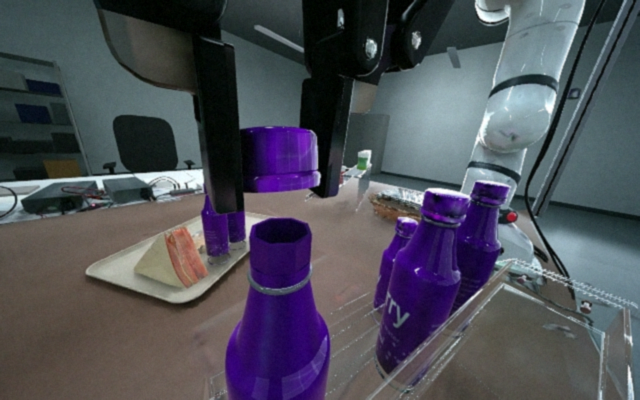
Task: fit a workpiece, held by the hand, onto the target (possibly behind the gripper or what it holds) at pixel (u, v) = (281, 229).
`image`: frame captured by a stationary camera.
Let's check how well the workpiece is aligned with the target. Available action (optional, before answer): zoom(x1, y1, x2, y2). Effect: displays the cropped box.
zoom(170, 70, 390, 290)
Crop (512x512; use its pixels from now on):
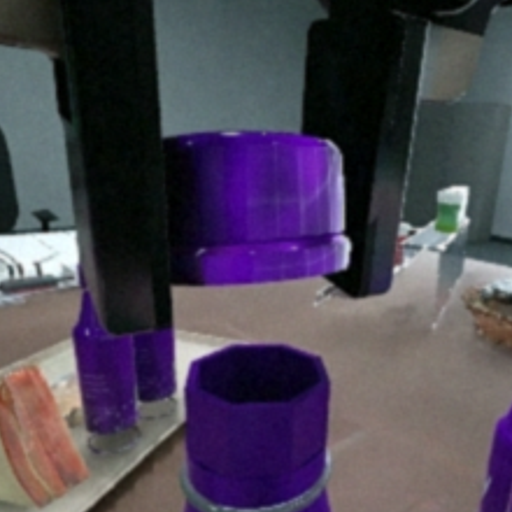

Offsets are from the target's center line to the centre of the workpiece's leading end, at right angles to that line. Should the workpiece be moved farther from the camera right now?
Yes

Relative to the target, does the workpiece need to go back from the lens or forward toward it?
Back from the lens, 1.9 mm.

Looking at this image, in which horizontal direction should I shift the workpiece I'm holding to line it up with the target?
To the right.

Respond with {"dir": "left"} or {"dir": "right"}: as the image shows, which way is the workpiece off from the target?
{"dir": "left"}

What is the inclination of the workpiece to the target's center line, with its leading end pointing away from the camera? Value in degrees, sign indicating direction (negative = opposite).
-7

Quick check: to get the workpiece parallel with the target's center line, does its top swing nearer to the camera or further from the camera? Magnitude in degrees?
7° nearer

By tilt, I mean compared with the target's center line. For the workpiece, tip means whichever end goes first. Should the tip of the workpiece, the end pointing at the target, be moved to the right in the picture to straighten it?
No

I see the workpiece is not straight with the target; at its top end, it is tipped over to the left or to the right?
It is tipped to the left.

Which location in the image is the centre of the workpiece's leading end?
(251, 268)

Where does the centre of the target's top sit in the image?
(259, 371)

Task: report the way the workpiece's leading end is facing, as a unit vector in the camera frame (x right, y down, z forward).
[0.04, 0.98, 0.21]

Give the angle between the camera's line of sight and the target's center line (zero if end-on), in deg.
63

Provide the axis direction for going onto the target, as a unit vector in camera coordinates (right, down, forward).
[-0.07, 0.95, 0.31]

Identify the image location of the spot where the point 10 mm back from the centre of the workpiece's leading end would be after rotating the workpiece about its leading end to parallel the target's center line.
(251, 200)

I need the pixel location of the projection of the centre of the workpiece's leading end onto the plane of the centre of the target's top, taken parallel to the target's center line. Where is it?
(251, 377)
